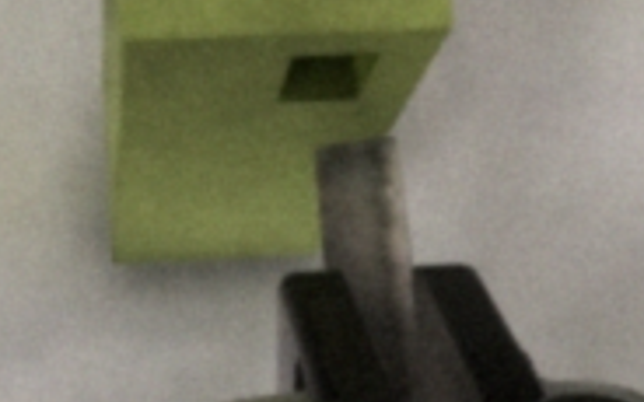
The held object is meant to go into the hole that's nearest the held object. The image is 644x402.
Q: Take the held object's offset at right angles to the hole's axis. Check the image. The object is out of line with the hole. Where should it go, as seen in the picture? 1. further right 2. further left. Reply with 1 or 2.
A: 2
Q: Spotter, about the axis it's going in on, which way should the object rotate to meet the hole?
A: Clockwise
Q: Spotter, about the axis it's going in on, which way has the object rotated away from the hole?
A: Counterclockwise
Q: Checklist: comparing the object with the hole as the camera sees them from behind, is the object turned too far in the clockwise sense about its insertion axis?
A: No
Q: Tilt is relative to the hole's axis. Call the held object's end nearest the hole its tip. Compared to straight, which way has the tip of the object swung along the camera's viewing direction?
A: Away from the camera
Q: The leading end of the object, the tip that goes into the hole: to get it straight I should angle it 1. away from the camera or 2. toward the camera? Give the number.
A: 2
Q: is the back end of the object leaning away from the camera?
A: no
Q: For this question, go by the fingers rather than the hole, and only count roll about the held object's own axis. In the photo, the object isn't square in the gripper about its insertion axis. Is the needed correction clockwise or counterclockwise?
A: Clockwise
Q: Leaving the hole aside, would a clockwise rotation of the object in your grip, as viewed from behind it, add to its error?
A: No
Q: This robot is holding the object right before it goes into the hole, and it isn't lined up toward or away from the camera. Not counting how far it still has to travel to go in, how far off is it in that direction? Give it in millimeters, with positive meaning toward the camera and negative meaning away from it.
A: -3.2 mm
